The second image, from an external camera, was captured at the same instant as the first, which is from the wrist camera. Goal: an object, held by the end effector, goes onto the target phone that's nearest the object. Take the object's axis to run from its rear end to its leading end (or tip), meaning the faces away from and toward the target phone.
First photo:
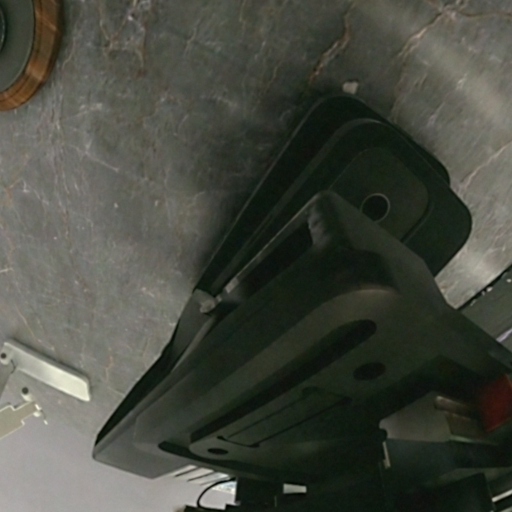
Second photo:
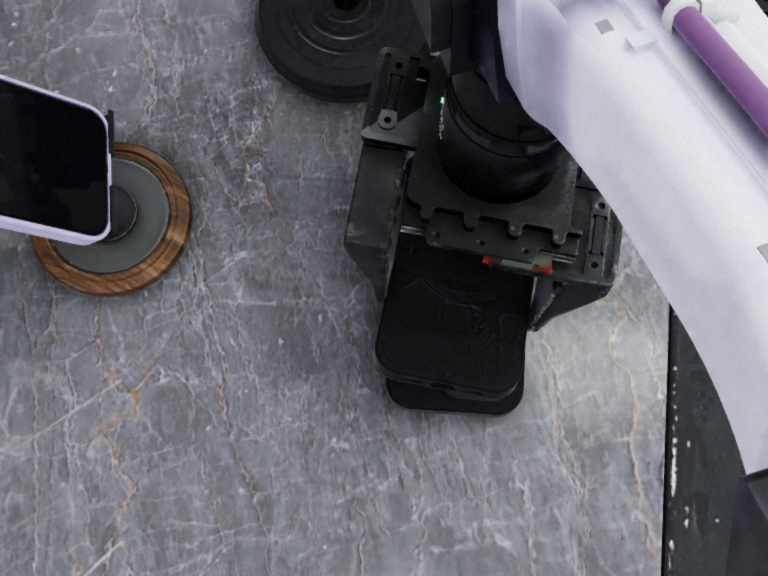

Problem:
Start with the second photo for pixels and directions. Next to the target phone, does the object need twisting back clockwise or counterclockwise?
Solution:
counterclockwise

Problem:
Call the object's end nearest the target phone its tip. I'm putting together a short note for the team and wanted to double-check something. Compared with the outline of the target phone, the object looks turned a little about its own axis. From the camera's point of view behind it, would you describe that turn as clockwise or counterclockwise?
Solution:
Clockwise

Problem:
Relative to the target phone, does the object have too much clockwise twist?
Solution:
Yes.

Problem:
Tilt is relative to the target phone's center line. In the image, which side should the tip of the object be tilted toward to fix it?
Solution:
Right

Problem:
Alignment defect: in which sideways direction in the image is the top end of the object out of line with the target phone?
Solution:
Right

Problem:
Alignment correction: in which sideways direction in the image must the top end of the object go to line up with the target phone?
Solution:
Left

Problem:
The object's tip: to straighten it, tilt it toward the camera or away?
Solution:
Away, by 13°.
